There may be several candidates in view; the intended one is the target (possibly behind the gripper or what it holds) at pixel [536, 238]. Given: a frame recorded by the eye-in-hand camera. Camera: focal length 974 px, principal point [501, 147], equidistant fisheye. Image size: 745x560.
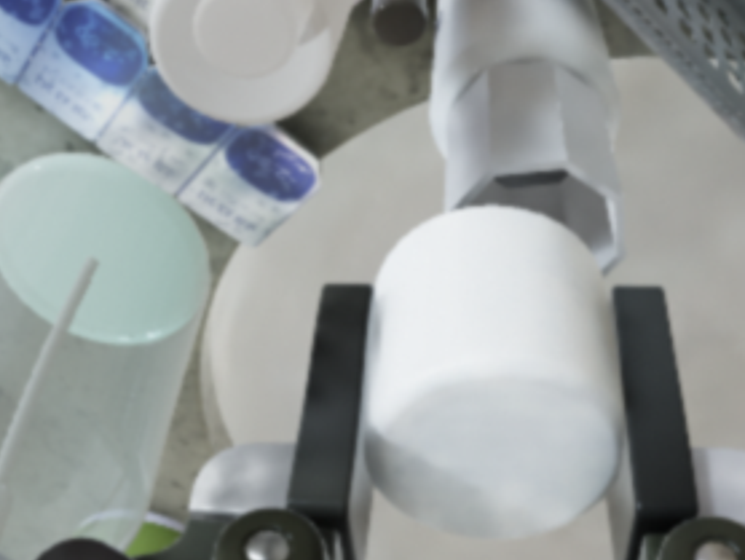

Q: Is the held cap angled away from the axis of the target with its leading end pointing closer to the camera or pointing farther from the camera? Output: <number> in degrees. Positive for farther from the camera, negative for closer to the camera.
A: 3
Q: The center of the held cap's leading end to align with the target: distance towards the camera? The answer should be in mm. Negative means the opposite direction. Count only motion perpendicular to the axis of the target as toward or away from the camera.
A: 5.3
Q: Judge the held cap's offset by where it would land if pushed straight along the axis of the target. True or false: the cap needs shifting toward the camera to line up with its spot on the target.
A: True
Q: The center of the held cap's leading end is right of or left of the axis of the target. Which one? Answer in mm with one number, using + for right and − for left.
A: -7.5
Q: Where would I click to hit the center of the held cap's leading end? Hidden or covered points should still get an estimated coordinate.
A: [489, 296]
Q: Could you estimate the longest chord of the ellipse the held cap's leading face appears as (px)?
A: 226
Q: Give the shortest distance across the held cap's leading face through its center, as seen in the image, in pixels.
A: 178
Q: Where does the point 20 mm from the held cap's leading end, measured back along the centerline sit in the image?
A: [492, 387]
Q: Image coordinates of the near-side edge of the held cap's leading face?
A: [483, 200]
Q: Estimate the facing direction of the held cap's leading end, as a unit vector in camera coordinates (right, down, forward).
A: [-0.03, -0.48, 0.88]
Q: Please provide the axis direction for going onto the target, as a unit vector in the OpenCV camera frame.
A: [-0.02, -0.53, 0.85]
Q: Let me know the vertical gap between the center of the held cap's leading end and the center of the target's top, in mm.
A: 6.8
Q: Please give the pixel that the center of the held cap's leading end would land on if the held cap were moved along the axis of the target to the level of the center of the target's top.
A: [489, 268]
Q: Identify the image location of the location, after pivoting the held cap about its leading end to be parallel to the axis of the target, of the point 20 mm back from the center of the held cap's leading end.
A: [491, 393]
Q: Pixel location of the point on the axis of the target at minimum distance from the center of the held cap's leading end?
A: [539, 266]
